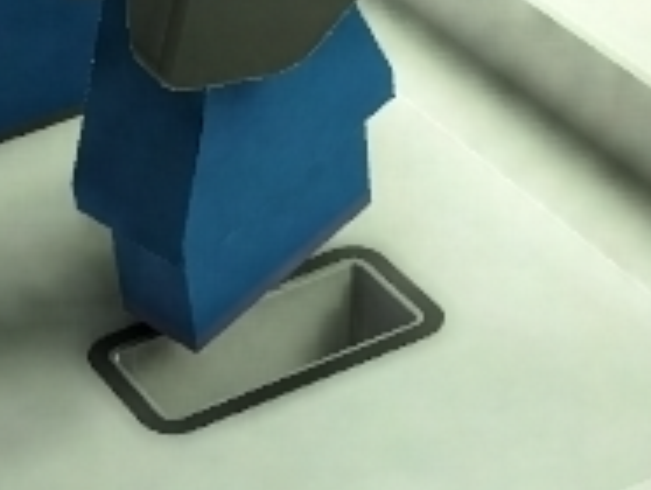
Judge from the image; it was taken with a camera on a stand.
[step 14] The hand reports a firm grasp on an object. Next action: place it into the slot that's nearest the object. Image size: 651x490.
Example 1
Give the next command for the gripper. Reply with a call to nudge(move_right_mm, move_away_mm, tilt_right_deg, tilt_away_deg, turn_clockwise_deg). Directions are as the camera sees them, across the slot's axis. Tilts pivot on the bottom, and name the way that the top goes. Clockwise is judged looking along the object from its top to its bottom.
nudge(1.1, -4.9, 5, 7, 16)
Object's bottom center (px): (249, 255)
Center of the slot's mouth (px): (266, 335)
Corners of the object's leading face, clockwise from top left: (123, 309), (297, 164), (372, 202), (196, 354)
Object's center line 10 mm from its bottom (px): (236, 146)
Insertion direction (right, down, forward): [0.07, 0.84, 0.54]
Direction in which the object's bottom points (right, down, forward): [0.16, 0.77, 0.62]
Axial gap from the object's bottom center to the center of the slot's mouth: 3.0 mm
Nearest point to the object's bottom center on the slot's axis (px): (266, 300)
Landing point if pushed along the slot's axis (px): (249, 289)
